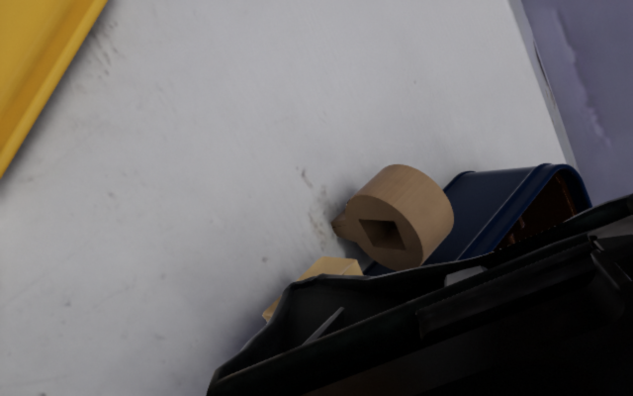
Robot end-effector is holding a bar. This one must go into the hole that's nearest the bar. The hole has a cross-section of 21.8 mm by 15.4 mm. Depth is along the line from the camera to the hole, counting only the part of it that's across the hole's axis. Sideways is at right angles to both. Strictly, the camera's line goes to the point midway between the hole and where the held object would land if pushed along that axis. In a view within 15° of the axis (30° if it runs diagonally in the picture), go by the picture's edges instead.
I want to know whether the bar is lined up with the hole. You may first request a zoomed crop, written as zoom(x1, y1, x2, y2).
zoom(280, 160, 440, 320)
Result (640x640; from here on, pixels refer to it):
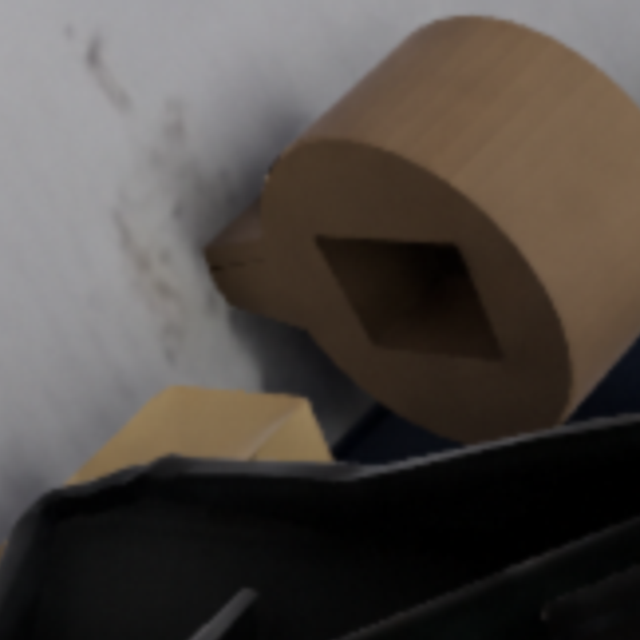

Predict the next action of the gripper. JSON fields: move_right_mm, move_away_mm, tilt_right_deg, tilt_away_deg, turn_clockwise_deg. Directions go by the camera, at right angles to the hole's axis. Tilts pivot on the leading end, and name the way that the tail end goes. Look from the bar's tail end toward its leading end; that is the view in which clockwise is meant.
{"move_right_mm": -0.4, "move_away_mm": 9.9, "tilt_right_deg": 0, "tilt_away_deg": 1, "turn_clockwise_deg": 1}

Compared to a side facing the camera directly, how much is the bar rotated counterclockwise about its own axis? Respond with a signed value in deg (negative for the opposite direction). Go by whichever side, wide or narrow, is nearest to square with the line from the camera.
-33.0
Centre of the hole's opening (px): (409, 297)
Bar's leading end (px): (269, 446)
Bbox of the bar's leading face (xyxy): [176, 381, 365, 512]
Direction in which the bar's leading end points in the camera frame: [0.63, -0.56, 0.53]
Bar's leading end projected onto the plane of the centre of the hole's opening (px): (448, 262)
